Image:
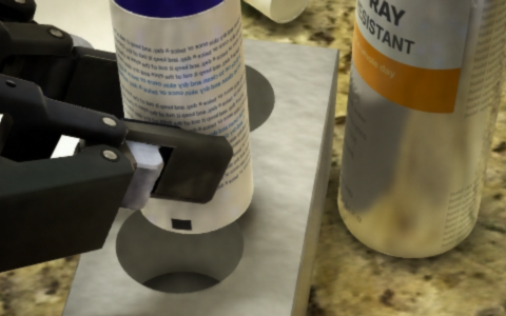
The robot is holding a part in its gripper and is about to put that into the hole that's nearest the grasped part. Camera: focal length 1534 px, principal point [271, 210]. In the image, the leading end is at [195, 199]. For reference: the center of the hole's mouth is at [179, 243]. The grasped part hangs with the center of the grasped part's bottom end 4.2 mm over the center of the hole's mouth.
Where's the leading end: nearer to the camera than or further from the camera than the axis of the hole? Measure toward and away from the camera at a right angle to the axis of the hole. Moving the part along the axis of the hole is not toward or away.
further
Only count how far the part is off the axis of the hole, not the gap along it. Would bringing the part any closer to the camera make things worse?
No
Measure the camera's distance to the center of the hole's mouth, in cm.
48.6 cm
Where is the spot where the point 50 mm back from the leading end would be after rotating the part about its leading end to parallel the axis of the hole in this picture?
[193, 84]
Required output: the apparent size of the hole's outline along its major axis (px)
128 px
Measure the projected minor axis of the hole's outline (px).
96 px
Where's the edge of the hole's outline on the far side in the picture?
[178, 197]
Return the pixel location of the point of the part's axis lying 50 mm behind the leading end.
[182, 74]
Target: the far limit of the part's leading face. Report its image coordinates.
[194, 163]
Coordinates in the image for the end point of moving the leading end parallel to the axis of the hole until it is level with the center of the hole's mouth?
[195, 208]
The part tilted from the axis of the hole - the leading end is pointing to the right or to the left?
right
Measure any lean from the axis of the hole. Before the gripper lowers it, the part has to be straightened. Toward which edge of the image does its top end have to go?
Right
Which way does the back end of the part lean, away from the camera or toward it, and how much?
Away from the camera, 5.7 degrees.
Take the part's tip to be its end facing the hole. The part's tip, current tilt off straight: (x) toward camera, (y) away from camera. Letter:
x
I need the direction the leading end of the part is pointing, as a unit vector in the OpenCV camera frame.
[0.04, 0.74, 0.67]
